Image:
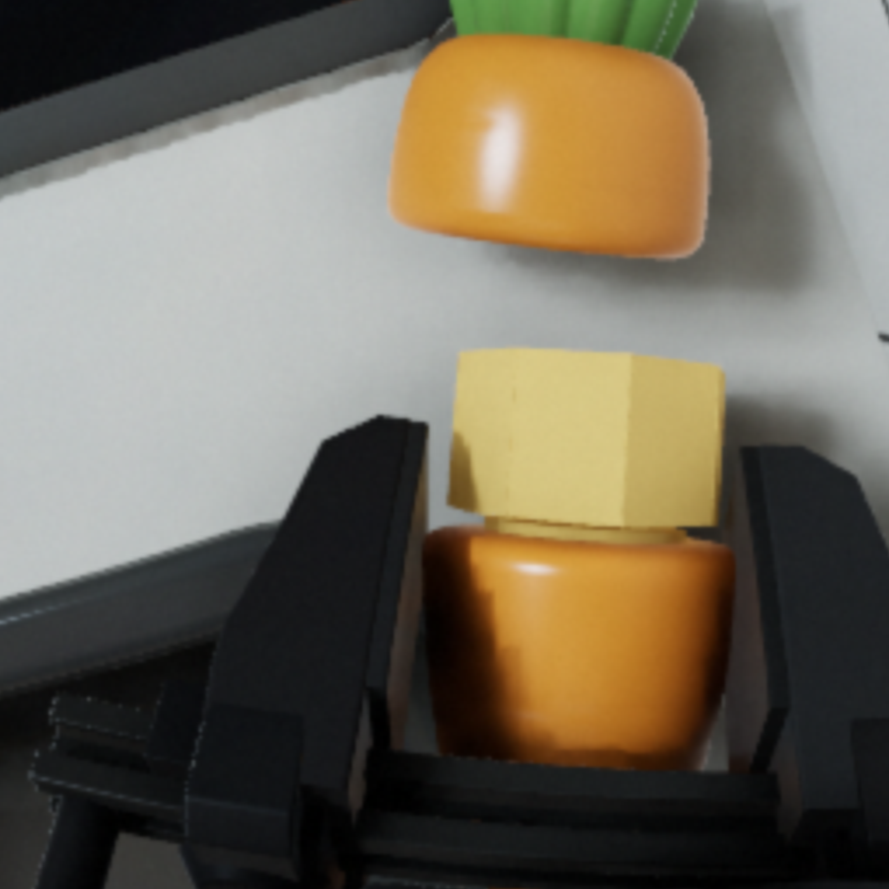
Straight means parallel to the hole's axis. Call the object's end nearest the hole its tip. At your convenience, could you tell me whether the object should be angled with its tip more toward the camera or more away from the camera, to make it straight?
Toward

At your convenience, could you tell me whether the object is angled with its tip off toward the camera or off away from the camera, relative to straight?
Away

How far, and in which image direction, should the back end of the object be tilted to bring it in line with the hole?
2° to the left

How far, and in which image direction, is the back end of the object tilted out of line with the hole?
2° to the right

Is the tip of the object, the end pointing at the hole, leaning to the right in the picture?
No

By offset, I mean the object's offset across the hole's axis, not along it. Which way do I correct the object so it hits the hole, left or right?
left
